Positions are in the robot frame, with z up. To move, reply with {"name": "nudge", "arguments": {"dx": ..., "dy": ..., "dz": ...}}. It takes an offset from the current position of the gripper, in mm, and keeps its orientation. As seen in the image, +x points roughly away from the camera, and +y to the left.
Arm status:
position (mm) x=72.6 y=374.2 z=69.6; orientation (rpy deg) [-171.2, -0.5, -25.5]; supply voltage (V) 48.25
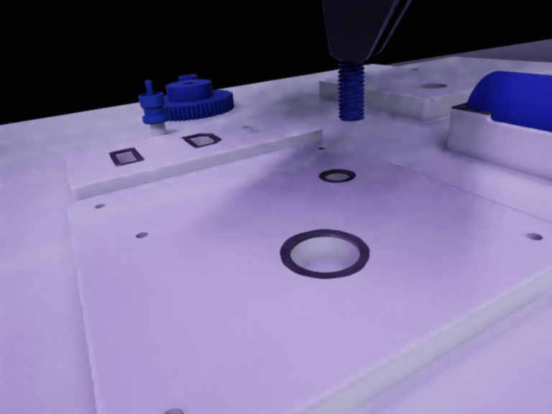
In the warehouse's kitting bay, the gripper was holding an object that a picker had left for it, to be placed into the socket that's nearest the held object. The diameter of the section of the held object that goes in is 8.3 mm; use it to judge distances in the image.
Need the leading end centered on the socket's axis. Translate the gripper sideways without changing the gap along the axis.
{"name": "nudge", "arguments": {"dx": 0.2, "dy": 4.7, "dz": 0.0}}

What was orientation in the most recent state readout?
[-171.2, -0.5, -25.5]
